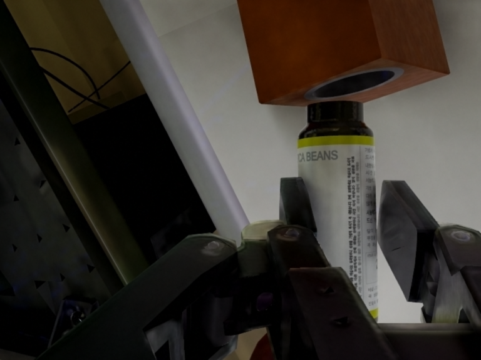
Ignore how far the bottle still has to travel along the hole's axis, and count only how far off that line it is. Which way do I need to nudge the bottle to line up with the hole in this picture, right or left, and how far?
Right, 7 mm
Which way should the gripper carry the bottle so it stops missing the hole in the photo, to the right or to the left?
It should carry it to the right.
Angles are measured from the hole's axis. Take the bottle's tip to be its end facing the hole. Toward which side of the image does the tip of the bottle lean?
Right
